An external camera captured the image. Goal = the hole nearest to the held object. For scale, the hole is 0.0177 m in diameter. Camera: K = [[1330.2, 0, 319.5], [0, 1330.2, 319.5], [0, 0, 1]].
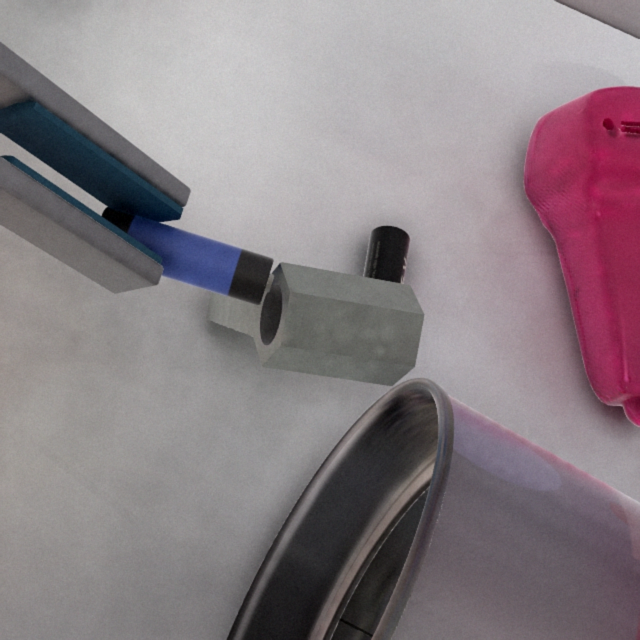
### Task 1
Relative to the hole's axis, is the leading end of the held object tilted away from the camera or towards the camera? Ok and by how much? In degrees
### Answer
towards, 18 deg
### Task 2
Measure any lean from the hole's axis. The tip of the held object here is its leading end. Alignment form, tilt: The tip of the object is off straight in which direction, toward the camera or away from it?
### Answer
The tip is off straight by 18° toward the camera.
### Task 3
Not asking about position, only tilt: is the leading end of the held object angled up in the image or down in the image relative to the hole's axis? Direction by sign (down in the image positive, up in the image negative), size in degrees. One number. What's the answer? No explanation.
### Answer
+8
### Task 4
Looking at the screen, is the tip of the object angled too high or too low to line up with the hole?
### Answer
Too low
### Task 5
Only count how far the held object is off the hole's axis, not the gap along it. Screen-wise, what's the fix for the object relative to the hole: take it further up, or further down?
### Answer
Take it further down on the screen.
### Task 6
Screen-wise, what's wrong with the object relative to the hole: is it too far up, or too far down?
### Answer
It's too far up on the screen.
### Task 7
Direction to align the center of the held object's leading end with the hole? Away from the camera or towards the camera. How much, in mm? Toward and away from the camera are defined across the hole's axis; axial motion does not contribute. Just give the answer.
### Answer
away, 0.7 mm
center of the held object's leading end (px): (271,283)
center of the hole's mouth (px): (270,314)
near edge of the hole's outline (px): (281,316)
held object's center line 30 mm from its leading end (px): (169,252)
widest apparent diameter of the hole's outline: 63 px
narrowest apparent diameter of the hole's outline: 20 px
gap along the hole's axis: 1.5 mm
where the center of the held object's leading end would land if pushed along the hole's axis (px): (276,284)
